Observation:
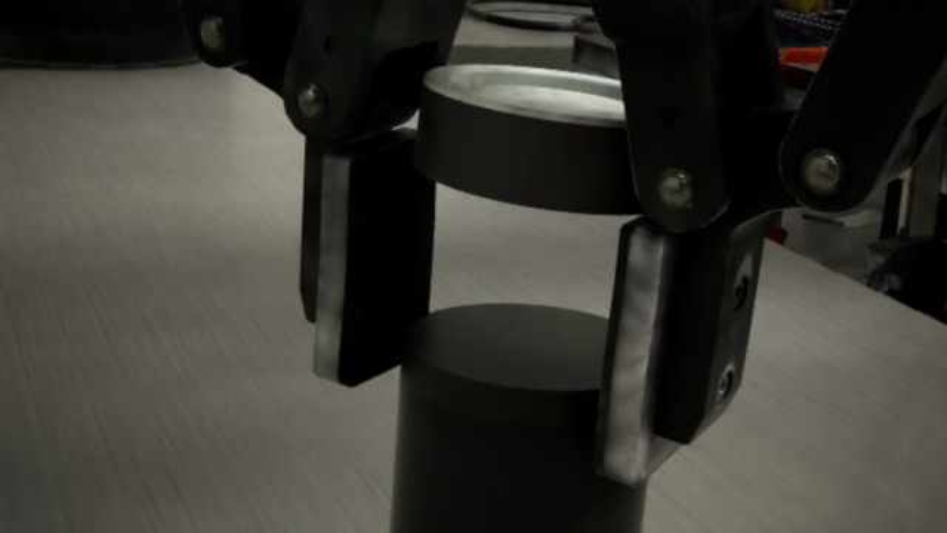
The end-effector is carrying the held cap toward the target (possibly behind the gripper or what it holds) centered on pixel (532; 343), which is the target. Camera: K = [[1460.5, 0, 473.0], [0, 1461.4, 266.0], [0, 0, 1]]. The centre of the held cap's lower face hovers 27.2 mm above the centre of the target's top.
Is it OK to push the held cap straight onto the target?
No. Tilt the held cap's top 3 degrees left, pivoting on its lower end. Shift the held cap 0.5 mm left and 4.5 mm farther from the camera. Then slide it straight on.
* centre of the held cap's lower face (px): (550, 178)
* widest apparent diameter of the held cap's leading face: 276 px
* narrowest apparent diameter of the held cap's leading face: 59 px
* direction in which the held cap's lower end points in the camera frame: [-0.12, 0.95, 0.28]
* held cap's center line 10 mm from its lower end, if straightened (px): (555, 110)
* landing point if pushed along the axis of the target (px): (535, 353)
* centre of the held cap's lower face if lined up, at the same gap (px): (546, 171)
